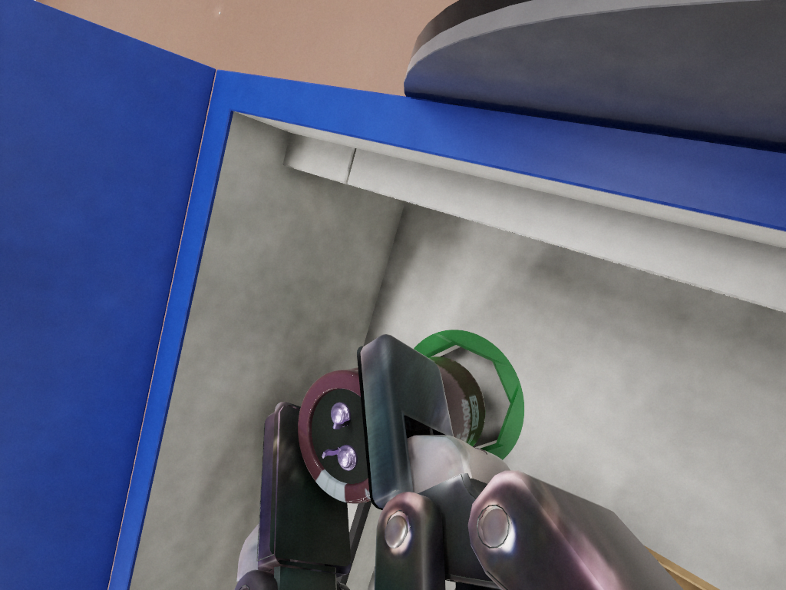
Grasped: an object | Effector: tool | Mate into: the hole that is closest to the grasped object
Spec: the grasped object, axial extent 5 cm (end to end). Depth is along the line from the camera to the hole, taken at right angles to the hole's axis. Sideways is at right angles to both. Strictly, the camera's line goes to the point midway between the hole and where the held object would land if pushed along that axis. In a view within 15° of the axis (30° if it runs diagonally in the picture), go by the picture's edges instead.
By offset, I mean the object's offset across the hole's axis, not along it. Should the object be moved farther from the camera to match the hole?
No
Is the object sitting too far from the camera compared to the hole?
Yes
